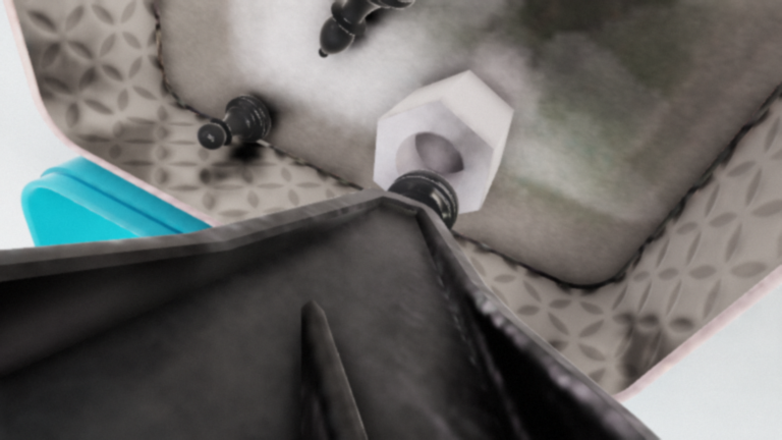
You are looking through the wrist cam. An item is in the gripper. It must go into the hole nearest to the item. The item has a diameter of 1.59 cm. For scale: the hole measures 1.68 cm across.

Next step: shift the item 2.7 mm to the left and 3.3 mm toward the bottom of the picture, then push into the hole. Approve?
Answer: Not yet. That move goes the wrong way. Move the item 2.7 mm to the left and 3.3 mm toward the top of the picture. Then push it straight in.
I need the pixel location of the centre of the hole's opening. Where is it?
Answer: [428, 166]
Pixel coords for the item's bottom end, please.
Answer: [424, 201]
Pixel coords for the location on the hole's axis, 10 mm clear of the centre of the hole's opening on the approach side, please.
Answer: [414, 184]
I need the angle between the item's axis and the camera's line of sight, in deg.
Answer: 33.8 deg
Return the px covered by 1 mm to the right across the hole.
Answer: 4.1
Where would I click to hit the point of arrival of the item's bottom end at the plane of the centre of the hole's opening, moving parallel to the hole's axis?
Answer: [438, 180]
